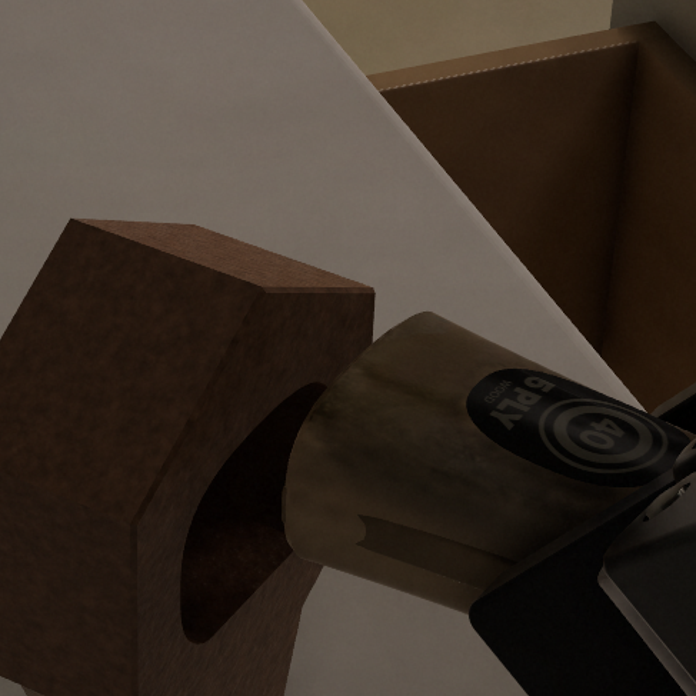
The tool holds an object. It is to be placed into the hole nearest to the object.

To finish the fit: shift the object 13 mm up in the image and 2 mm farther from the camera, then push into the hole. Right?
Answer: No. That move goes the wrong way. Swing the object's tail end 2° up in the image and 3° farther from the camera, pivoting on its leading end. Move the object 13 mm down in the image and 2 mm farther from the camera. Then slide it straight in.
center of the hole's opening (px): (259, 507)
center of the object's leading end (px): (356, 425)
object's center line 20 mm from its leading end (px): (501, 486)
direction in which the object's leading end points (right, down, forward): [-0.81, -0.37, 0.44]
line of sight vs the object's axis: 65°
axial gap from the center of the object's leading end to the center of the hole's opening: 9 mm
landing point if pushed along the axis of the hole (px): (294, 402)
